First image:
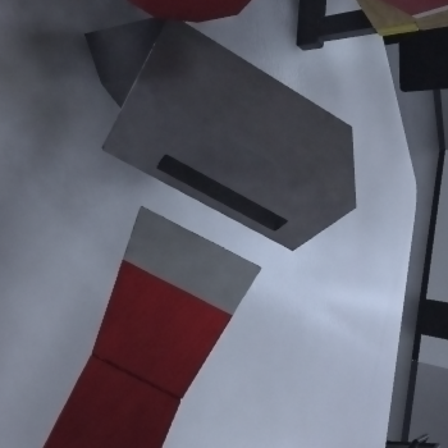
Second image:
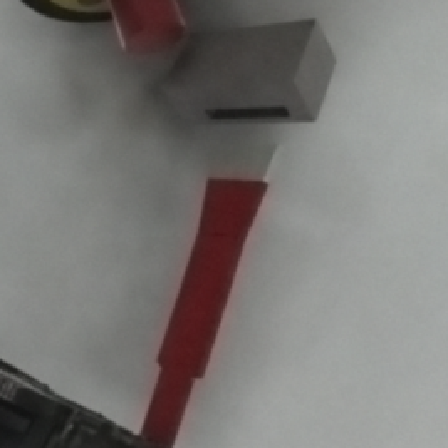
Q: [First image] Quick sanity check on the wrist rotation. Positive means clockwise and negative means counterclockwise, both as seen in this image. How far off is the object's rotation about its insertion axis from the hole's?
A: -10°
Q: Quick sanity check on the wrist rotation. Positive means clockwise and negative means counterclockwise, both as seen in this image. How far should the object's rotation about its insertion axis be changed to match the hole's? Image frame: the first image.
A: 10°
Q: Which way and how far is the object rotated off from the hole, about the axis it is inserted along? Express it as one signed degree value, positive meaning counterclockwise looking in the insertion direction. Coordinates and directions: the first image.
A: +10°
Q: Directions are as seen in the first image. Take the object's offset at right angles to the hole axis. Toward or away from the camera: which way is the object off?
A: Away from the camera
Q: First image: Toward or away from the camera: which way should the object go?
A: Toward the camera
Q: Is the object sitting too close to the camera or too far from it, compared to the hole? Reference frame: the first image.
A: Too far
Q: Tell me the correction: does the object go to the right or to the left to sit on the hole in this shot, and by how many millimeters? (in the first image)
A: To the right, 2.7 millimeters
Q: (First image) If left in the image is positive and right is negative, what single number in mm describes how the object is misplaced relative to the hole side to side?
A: +2.7 mm
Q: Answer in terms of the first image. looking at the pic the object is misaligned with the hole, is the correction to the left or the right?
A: to the right
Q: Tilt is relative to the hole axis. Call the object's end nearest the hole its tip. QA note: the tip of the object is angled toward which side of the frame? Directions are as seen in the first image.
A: Right
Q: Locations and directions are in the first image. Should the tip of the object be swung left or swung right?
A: It should be swung left.
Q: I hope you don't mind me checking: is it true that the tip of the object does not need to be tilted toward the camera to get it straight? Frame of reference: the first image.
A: Yes
